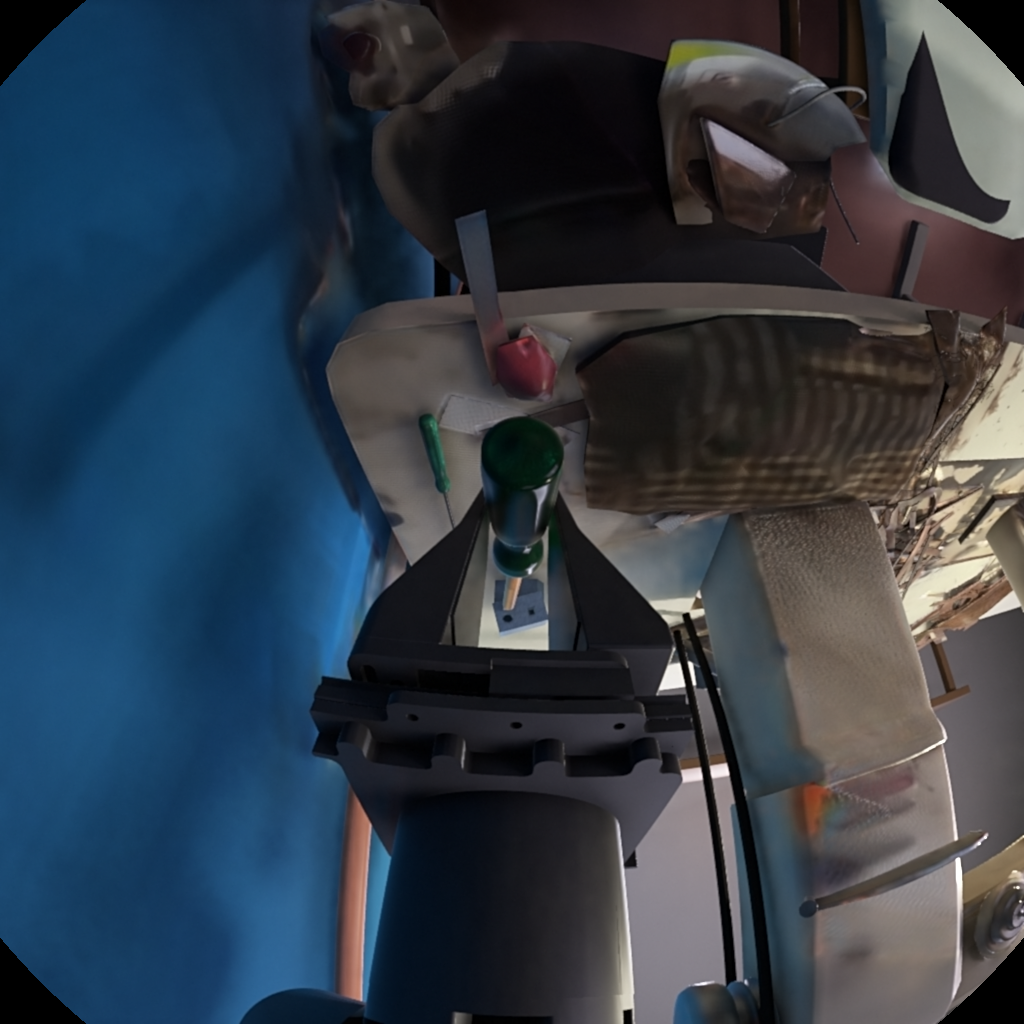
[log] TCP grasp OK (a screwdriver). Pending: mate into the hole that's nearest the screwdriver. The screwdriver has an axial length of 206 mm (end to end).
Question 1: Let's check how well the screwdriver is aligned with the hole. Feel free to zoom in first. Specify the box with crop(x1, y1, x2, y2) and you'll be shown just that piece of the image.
crop(460, 560, 560, 660)
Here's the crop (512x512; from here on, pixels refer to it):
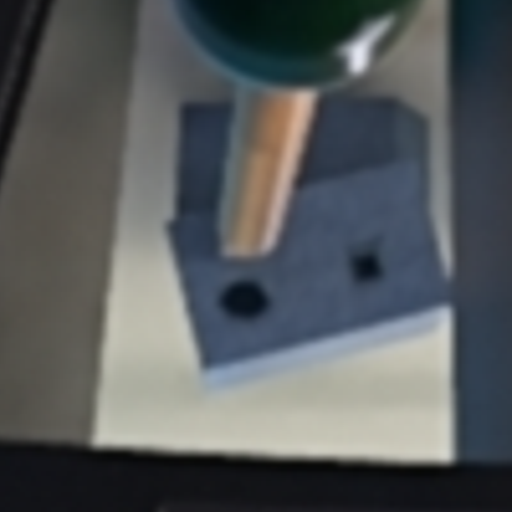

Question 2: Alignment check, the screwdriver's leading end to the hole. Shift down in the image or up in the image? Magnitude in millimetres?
6 mm down

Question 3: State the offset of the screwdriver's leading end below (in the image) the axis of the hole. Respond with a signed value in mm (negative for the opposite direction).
-6

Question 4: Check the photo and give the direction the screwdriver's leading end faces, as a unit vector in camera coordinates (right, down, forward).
[-0.02, 0.41, 0.91]

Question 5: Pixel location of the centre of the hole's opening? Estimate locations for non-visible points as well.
[243, 293]

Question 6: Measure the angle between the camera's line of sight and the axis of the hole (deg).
6

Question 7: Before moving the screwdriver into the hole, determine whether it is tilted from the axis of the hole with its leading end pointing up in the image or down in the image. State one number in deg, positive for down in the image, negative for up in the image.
+4

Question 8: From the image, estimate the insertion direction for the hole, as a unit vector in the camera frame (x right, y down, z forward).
[-0.01, 0.34, 0.94]

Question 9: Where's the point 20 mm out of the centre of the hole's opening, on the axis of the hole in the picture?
[243, 275]

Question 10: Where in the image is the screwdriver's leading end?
[244, 250]
